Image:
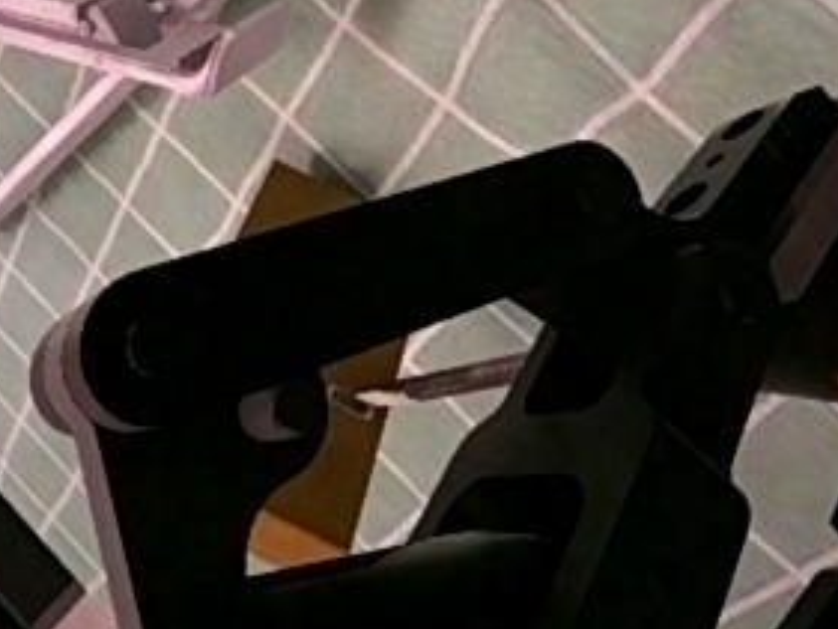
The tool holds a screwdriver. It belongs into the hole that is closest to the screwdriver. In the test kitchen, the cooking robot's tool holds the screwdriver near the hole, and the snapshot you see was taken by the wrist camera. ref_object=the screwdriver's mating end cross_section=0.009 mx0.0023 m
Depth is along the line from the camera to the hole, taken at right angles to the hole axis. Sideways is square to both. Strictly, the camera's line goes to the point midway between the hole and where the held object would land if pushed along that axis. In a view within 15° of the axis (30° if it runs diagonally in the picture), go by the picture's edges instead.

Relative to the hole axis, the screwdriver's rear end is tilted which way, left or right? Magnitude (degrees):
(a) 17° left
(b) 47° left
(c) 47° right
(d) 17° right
d
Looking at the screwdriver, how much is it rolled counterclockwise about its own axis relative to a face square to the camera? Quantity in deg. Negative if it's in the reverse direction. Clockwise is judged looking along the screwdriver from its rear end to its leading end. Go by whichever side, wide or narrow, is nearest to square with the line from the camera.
-28
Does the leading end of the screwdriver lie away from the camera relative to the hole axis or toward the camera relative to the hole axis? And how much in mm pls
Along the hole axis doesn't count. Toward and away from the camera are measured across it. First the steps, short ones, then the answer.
Leading end at (365, 399), hole at (350, 402)
Gap along the axis ≈ 7.6 mm
Pushed straight in, it lands at (355, 414)
Its miss has a component of 6.1 px toward the camera
Scale that way ≈ 3.34 px/mm
Offset = 6.1 / 3.34 = 1.8 mm
So: toward, 1.8 mm
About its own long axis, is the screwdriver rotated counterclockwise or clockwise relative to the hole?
counterclockwise
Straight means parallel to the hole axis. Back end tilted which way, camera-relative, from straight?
Toward the camera.
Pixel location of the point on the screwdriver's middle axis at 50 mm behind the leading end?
(470, 378)
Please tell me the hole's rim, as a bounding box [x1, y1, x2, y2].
[329, 386, 371, 418]
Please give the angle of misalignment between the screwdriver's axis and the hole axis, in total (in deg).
23°
